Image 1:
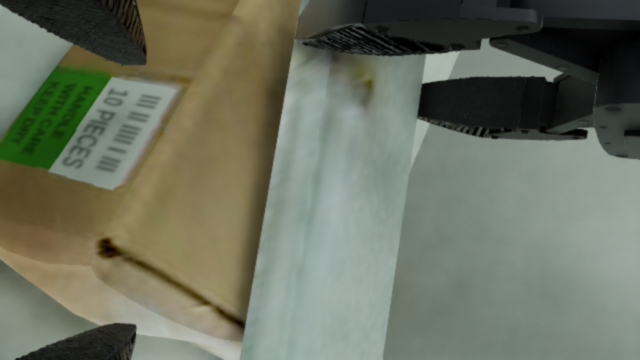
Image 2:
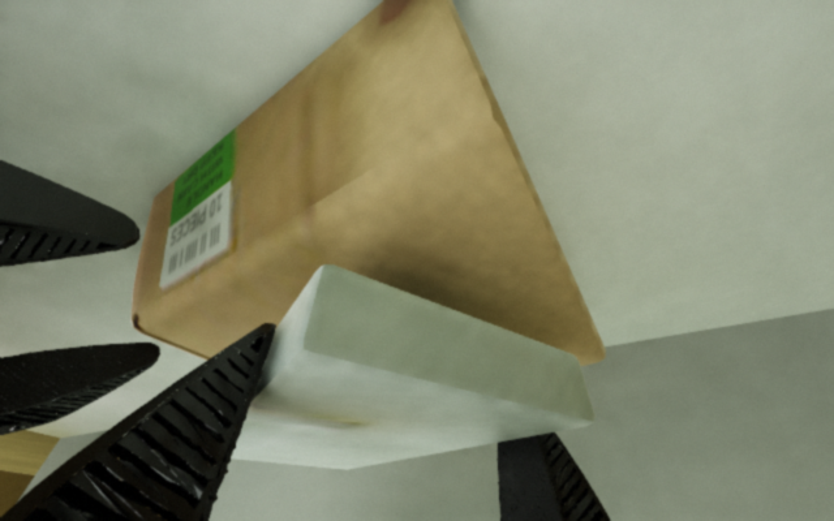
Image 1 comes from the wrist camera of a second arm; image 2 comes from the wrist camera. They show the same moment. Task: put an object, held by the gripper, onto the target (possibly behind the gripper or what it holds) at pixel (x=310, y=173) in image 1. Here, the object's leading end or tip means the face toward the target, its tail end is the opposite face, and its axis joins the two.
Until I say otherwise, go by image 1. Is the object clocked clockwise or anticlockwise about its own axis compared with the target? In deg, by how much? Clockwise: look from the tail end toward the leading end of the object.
24° anticlockwise
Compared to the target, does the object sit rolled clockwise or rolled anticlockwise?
anticlockwise
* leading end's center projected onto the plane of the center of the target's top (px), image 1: [291, 183]
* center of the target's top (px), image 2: [387, 349]
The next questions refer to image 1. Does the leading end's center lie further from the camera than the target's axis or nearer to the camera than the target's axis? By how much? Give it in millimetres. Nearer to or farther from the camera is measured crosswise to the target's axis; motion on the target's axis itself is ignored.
17 mm nearer
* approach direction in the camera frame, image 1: [-0.82, 0.02, 0.57]
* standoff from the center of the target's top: 23 mm
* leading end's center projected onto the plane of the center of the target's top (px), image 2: [353, 347]
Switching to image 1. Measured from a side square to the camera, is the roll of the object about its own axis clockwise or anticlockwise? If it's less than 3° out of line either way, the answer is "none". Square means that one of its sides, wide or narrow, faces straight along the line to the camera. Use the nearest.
clockwise
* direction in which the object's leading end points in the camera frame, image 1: [-0.82, -0.08, 0.56]
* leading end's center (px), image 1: [328, 182]
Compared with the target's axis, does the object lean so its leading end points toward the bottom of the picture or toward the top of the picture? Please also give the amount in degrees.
5° up
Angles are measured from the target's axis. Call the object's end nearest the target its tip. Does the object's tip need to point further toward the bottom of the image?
Yes
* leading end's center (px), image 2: [346, 391]
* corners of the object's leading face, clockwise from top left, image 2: [324, 257], [578, 353], [353, 433], [216, 413]
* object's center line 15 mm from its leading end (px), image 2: [341, 427]
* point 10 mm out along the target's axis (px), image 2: [386, 367]
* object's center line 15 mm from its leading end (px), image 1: [355, 185]
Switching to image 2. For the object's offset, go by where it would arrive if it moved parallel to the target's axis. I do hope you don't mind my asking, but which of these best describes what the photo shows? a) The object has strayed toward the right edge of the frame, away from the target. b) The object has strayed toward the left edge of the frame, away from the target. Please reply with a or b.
b
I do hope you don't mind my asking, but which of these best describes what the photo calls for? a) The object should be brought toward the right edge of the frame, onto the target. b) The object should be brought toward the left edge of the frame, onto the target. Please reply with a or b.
a
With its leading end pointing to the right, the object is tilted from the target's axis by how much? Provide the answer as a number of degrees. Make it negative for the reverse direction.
+1
